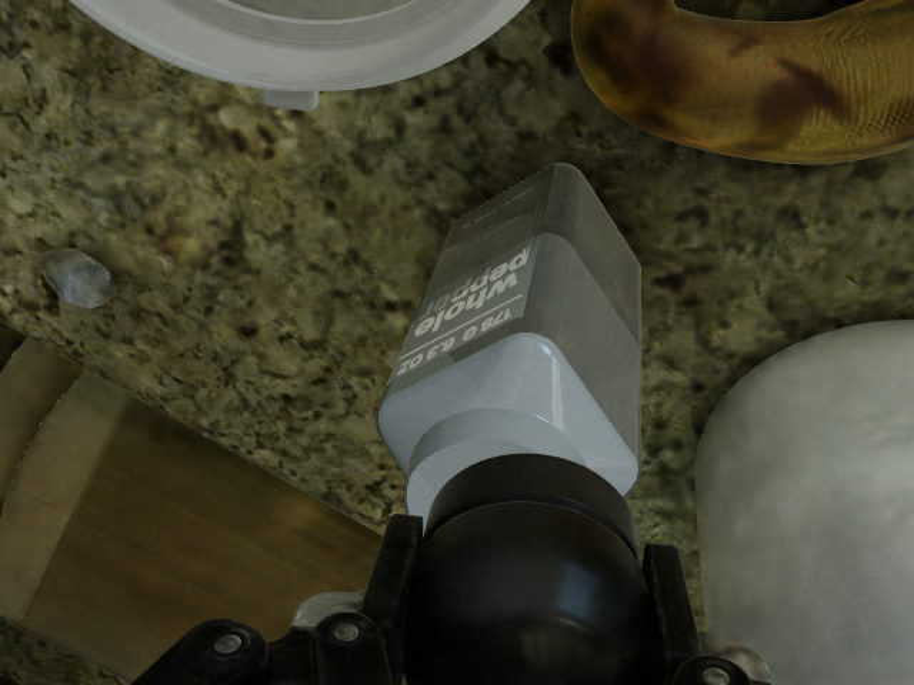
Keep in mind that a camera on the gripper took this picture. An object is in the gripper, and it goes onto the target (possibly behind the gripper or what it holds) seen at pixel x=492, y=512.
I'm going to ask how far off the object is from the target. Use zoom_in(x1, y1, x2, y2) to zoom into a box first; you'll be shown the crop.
zoom_in(310, 255, 740, 685)
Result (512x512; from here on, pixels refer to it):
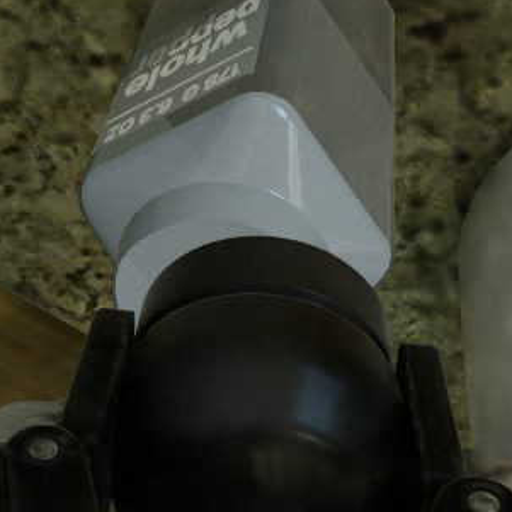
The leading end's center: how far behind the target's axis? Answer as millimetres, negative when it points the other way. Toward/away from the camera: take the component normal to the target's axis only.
0
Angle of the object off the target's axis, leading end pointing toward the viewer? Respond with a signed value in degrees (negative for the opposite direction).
-1
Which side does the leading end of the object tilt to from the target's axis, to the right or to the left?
Left
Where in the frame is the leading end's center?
(262, 332)
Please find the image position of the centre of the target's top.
(217, 306)
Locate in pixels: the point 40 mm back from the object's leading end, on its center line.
(254, 509)
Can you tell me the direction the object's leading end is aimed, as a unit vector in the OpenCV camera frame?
[0.10, -0.53, 0.84]
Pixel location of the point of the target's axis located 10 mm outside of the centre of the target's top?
(210, 342)
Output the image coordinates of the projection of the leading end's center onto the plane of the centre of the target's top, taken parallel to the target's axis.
(265, 316)
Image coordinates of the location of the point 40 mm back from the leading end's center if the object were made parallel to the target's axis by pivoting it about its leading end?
(238, 509)
